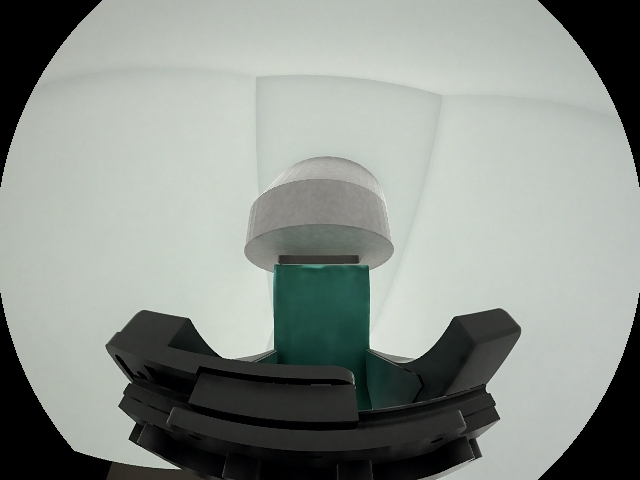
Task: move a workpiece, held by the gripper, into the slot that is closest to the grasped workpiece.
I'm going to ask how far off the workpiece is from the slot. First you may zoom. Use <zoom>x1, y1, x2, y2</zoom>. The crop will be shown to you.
<zoom>230, 220, 430, 420</zoom>
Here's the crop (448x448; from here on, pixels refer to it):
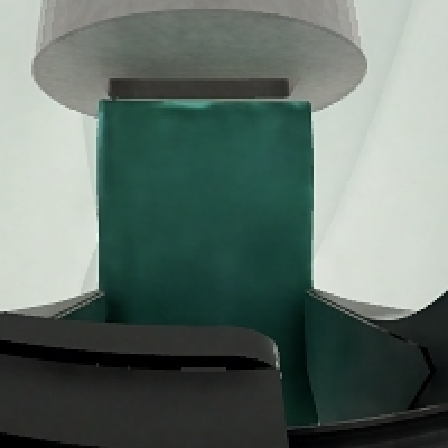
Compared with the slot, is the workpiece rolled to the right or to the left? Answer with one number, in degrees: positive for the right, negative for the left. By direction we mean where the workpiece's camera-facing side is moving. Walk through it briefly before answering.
Across its leading end, its midline runs from (103,107) to (304,108)
Matched to the slot, that would run from (103,107) to (304,108)
So it's rolled about 0°
Answer: 0
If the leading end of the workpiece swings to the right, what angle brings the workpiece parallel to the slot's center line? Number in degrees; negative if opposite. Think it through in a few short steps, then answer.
Leading end at (204,108)
50 mm back along its center line: (204,259)
If it were straight, that would be at (206,259)
The difference has a component of 1.9 px to the left
At about 3.2 px/mm, that's 1.9 / 3.2 = 0.6 mm
Its rear end leans asin(0.6 / 50) = 1° that way, so its leading end points to the right
Answer: -1
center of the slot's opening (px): (199,89)
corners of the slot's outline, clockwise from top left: (99,78), (300,78), (288,97), (108,98)
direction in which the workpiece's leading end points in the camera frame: [0.00, -0.92, 0.40]
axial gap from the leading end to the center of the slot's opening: 10.5 mm
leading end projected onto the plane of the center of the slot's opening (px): (204,79)
